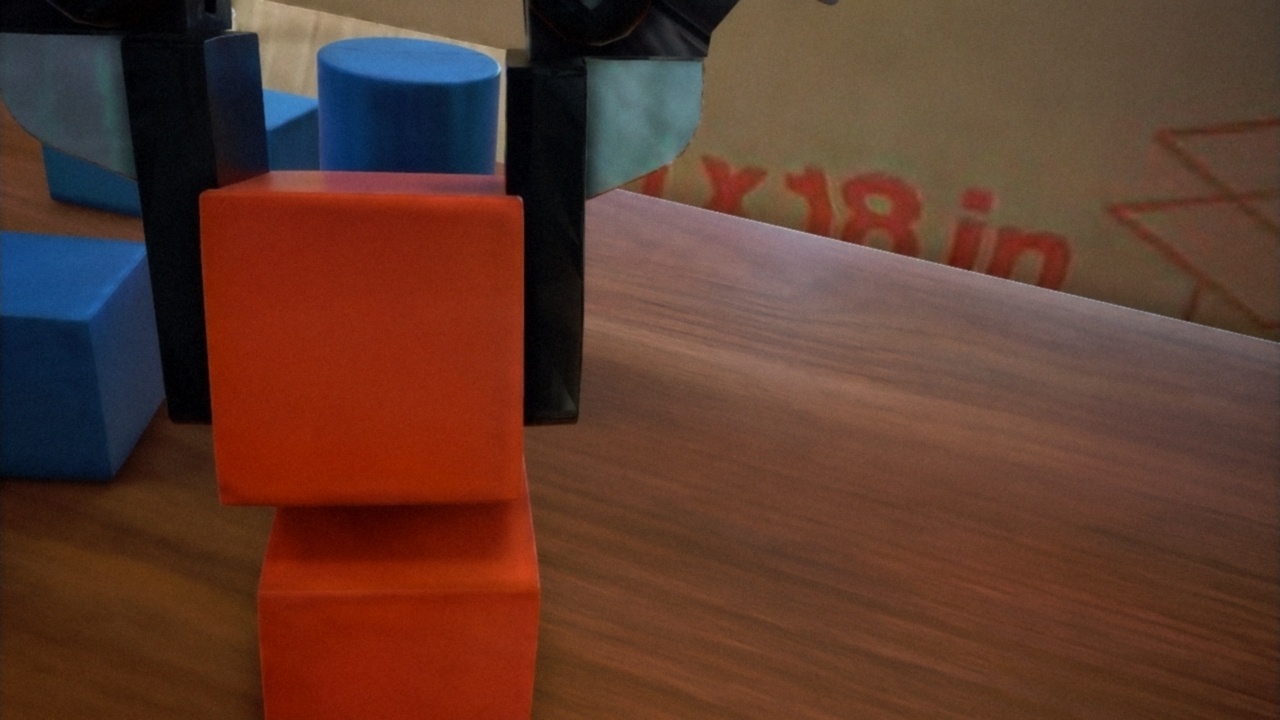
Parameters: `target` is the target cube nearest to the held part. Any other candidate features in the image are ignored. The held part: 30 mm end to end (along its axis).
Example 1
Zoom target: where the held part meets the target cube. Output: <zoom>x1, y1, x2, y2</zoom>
<zoom>40, 100, 660, 720</zoom>
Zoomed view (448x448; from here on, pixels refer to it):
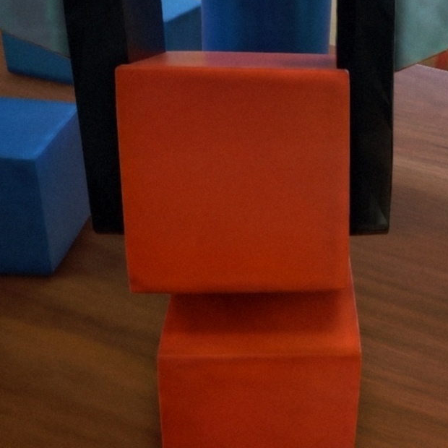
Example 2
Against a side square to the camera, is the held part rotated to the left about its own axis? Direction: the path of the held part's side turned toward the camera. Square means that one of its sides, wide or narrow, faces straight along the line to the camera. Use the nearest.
Yes
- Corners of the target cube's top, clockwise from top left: (181, 239), (349, 240), (363, 353), (154, 358)
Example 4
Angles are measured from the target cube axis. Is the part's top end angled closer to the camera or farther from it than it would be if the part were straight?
It's angled farther from the camera.
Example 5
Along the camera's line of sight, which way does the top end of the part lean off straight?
Away from the camera
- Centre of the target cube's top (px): (264, 291)
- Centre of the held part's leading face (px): (252, 258)
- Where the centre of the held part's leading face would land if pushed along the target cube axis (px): (252, 294)
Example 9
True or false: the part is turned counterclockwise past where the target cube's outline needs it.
False
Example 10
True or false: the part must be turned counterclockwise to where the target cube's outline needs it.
True
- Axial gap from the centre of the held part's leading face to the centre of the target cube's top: 7 mm
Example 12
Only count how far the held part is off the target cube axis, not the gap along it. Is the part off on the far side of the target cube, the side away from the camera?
No
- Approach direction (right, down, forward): [-0.12, 0.87, 0.48]
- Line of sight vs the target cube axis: 53 degrees
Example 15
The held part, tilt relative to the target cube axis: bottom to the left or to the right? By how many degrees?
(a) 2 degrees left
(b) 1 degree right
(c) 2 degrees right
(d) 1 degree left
c
